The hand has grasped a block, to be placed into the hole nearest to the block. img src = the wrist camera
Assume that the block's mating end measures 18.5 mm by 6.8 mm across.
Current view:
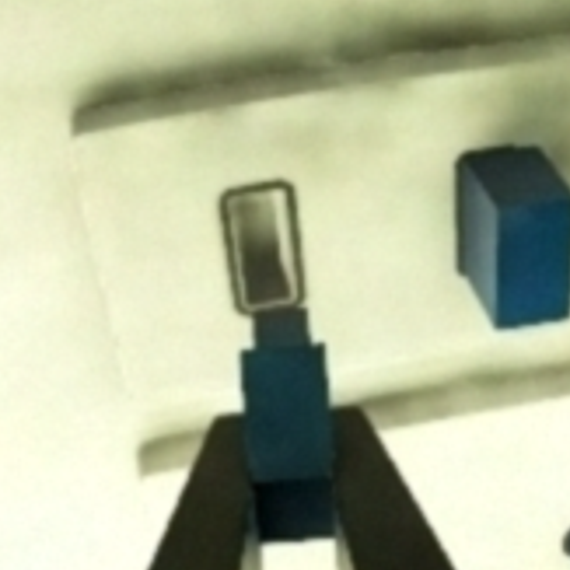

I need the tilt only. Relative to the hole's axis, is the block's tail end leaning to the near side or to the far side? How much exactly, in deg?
near side, 2.4°
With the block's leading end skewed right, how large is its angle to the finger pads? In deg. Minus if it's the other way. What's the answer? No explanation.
-0.3
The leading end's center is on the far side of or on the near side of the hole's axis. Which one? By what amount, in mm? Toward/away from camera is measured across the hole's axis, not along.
near side, 3 mm
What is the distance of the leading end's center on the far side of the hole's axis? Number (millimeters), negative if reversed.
-3
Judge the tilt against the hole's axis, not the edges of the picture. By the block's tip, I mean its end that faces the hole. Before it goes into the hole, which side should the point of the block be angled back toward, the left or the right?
It should be angled back toward the left.
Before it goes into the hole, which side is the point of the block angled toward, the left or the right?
It's angled toward the right.
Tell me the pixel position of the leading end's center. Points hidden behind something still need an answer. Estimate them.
[286, 368]
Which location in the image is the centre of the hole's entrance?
[263, 250]
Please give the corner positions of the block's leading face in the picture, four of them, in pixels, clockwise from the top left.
[251, 311], [307, 306], [318, 421], [267, 426]
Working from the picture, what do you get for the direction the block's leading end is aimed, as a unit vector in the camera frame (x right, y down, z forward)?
[0.01, -0.69, 0.72]
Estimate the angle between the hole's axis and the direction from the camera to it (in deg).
33.1°
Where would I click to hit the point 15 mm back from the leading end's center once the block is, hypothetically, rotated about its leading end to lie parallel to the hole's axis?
[309, 446]
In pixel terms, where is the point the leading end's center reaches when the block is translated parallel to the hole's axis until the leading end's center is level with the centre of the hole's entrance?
[247, 239]
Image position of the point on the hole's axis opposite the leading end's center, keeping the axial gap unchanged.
[304, 380]
